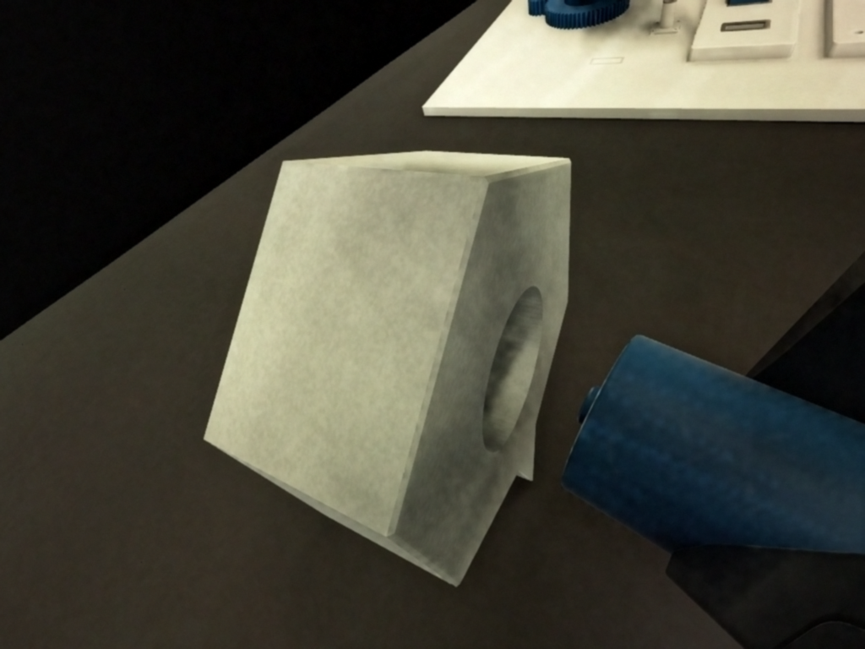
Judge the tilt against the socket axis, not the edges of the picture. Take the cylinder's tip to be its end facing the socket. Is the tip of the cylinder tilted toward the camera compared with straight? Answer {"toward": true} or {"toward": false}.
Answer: {"toward": false}
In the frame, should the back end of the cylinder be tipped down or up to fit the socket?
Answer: up
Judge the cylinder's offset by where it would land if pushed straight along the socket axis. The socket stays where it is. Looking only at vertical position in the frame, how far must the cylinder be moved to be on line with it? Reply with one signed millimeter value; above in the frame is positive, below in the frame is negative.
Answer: +3 mm
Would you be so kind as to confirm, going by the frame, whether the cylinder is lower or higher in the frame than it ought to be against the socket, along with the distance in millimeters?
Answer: Lower, 3 mm
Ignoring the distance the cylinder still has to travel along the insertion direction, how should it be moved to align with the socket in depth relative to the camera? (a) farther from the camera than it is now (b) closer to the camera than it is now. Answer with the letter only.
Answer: b
